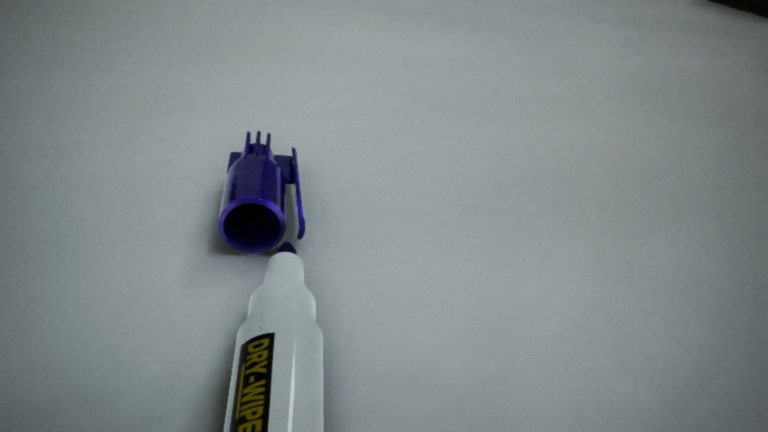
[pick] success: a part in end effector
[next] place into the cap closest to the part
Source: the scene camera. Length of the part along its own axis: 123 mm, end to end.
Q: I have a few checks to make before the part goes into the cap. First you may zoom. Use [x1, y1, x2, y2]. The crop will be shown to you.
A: [160, 120, 370, 330]
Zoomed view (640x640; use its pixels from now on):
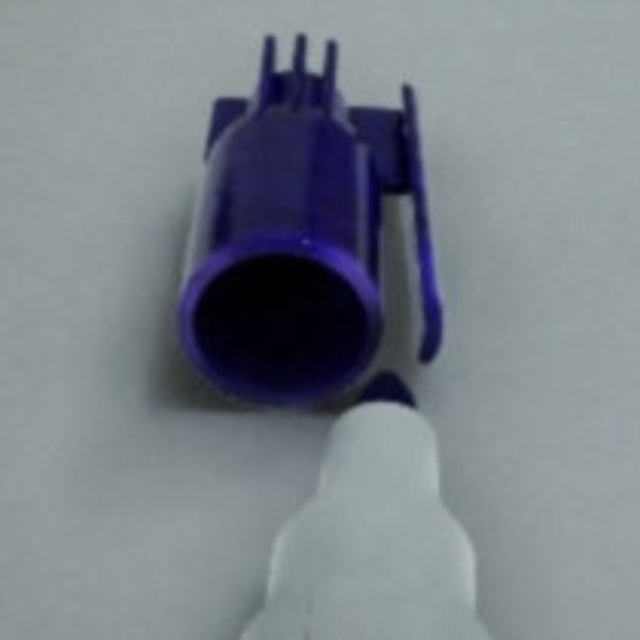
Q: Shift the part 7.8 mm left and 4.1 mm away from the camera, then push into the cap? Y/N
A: No. Swing the part's back end 2.3° right and 3.0° toward the camera, pivoting on its leading end. Then make that move, and push it straight in.
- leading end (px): x=386, y=377
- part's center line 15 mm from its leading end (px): x=377, y=517
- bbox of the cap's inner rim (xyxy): [193, 253, 367, 397]
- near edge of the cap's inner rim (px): x=282, y=252
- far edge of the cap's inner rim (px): x=279, y=398
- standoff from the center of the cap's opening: 12.5 mm
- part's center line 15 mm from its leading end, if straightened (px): x=387, y=508
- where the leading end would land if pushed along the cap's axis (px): x=386, y=285
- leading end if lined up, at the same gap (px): x=272, y=421
